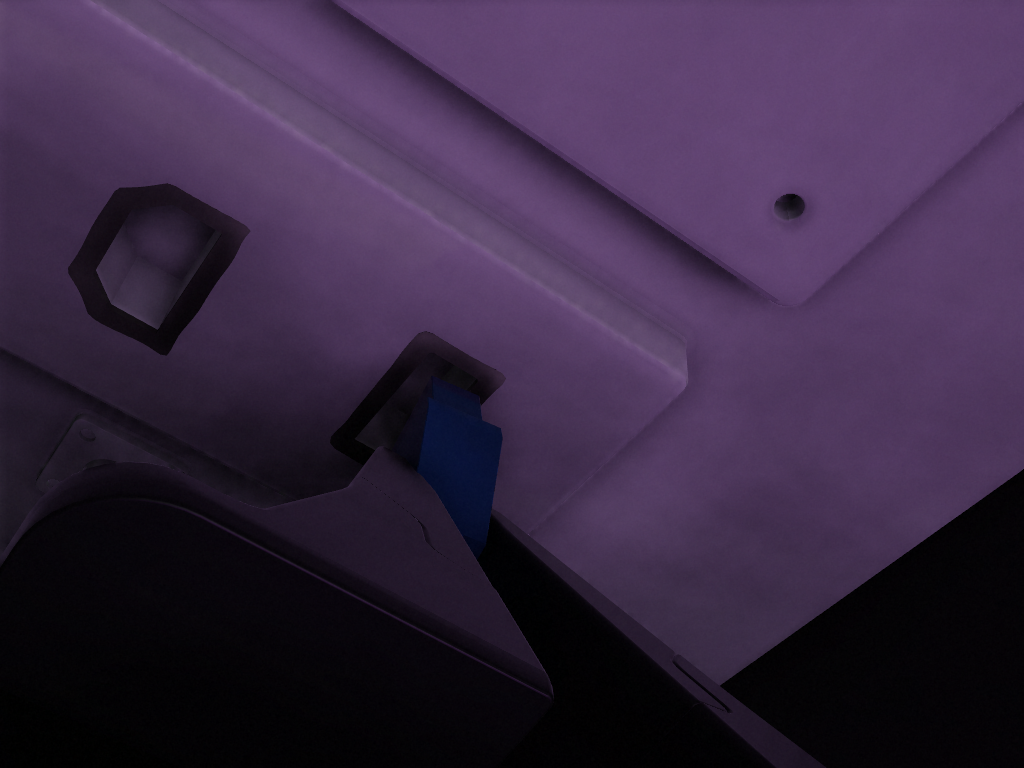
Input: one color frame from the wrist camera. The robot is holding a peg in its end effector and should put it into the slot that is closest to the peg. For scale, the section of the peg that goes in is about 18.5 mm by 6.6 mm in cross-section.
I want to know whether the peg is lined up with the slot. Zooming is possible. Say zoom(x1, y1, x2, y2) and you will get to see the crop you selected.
zoom(320, 300, 600, 580)
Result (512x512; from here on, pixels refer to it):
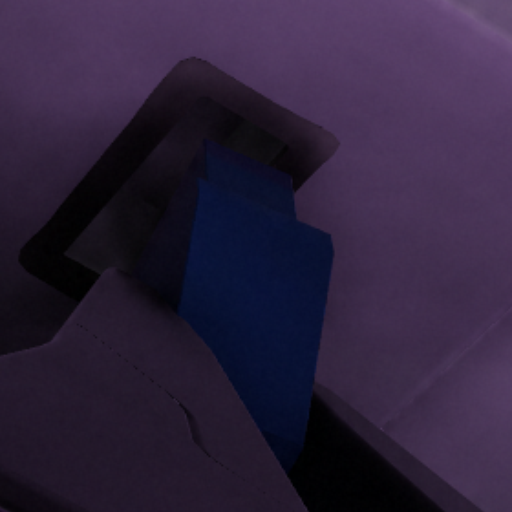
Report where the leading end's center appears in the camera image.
(188,266)
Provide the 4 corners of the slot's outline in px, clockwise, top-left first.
(202,92), (293,146), (142,308), (54,260)
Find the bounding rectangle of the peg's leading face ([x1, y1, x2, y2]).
[87, 137, 292, 387]
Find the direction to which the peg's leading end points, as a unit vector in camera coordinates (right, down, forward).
[-0.09, -0.44, 0.89]
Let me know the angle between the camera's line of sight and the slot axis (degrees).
41 degrees
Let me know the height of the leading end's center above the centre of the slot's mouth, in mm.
6 mm
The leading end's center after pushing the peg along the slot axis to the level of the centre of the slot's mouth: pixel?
(197,213)
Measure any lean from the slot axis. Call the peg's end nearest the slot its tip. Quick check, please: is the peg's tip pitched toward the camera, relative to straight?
No
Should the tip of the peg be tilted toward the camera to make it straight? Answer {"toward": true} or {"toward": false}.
{"toward": true}
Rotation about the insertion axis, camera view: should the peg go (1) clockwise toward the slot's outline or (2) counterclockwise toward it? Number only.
1
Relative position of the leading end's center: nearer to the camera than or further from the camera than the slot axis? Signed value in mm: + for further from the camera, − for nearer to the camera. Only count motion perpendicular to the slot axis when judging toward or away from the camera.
0
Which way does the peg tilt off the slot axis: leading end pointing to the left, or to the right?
left
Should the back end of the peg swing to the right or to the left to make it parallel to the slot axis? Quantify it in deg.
left, 6 degrees
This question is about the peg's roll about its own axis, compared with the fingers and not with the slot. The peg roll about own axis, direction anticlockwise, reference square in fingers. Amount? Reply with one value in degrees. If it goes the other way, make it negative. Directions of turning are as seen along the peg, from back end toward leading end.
+8
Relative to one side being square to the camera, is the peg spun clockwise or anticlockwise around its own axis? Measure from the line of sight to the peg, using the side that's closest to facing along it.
clockwise
